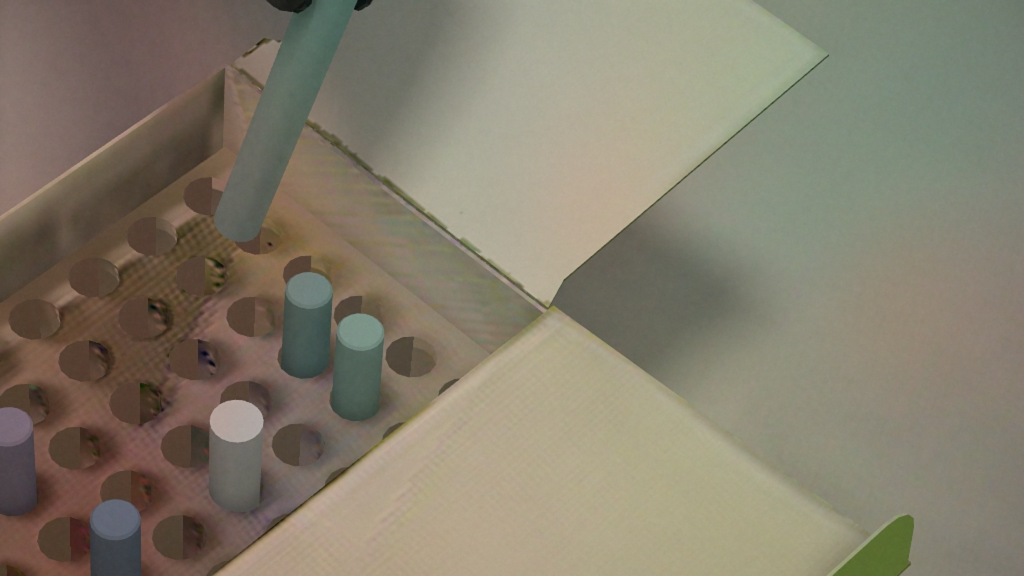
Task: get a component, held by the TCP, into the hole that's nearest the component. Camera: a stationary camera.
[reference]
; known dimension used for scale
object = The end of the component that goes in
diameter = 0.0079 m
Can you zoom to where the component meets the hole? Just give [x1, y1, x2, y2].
[80, 100, 380, 400]
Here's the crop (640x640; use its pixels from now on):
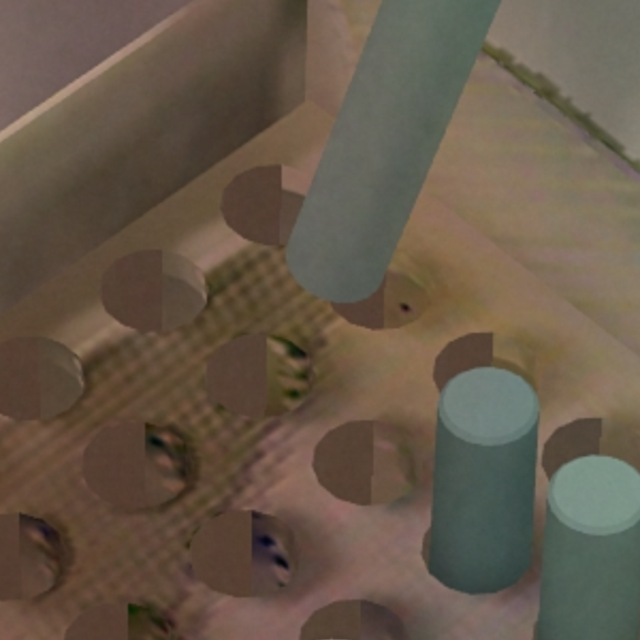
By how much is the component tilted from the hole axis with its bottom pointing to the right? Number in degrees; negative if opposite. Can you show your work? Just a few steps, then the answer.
Bottom at (333, 266)
30 mm back along its center line: (432, 23)
If it were straight, that would be at (341, 4)
The difference has a component of 91.6 px to the right
At about 13.41 px/mm, that's 91.6 / 13.41 = 6.8 mm
Its tail end leans asin(6.8 / 30) = 13° that way, so its bottom points to the left
Answer: -13
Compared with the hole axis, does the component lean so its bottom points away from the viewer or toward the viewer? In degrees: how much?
2° away
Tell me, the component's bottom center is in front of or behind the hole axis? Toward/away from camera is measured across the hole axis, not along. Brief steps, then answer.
Bottom at (333, 266), hole at (367, 462)
Gap along the axis ≈ 22.1 mm
Pushed straight in, it lands at (327, 446)
Its miss has a component of 15.1 px away from the viewer
Scale that way ≈ 9.65 px/mm
Offset = 15.1 / 9.65 = 1.6 mm
Answer: Behind
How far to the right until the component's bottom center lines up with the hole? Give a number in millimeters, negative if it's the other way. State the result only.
3.2
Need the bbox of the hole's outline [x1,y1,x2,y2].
[312, 420, 423, 505]
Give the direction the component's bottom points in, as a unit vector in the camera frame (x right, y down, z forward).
[-0.31, 0.59, 0.74]
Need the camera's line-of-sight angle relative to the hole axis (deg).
39
